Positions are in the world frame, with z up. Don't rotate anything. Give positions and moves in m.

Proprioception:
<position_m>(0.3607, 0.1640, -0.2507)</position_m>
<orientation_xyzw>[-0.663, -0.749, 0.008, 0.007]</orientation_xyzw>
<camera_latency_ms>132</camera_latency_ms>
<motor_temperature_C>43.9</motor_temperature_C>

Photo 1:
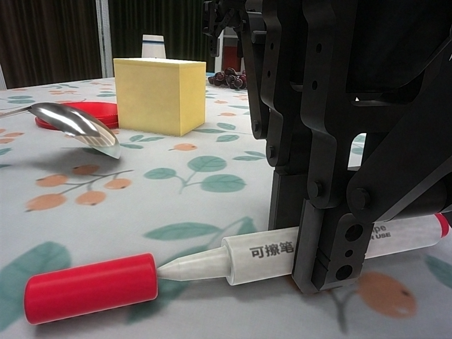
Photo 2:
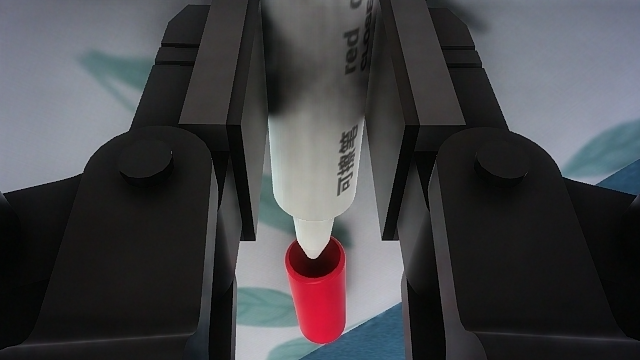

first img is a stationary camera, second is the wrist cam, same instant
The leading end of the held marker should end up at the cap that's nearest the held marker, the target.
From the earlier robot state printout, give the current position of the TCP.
(0.3607, 0.1640, -0.2507)
